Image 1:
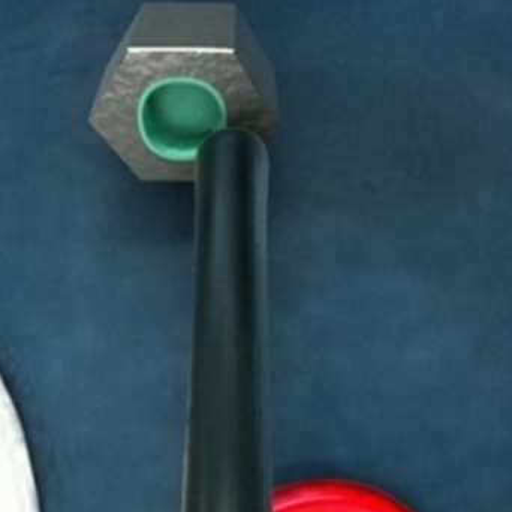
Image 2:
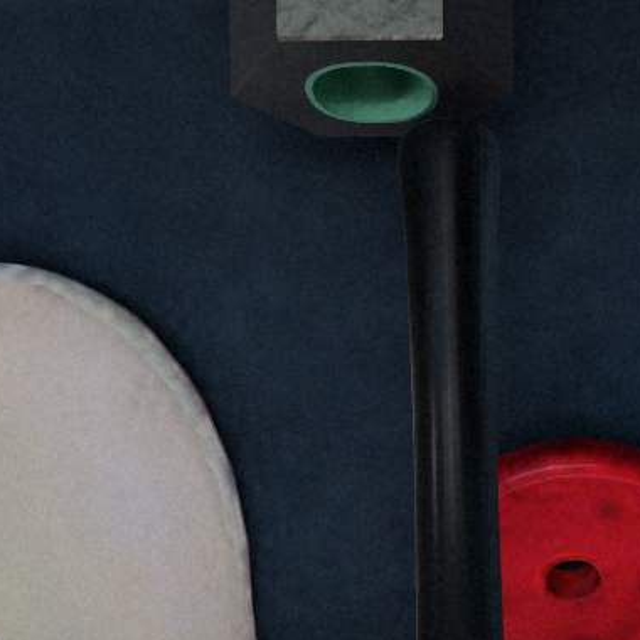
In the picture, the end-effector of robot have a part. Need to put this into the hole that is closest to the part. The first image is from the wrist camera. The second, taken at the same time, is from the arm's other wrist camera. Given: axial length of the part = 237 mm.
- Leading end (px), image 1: (231, 155)
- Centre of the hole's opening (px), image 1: (182, 120)
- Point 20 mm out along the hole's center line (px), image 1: (176, 166)
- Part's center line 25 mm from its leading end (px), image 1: (230, 220)
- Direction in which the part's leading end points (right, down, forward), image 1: [0.00, -0.89, 0.46]
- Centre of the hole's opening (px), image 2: (372, 95)
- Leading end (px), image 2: (448, 133)
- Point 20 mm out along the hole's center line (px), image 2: (374, 201)
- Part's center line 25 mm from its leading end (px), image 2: (451, 259)
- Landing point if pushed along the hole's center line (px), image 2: (448, 111)
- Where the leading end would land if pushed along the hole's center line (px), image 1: (232, 146)

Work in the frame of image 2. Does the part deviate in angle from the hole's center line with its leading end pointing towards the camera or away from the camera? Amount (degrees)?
2° towards

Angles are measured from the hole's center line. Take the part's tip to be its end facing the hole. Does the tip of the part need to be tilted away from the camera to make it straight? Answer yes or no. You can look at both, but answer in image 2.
yes

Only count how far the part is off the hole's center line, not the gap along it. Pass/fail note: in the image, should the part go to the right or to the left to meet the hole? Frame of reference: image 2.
To the left

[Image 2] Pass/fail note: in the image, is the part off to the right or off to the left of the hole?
Off to the right

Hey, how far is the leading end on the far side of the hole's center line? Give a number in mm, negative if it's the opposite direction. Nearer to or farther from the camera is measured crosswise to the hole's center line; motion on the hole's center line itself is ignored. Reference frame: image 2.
8.2
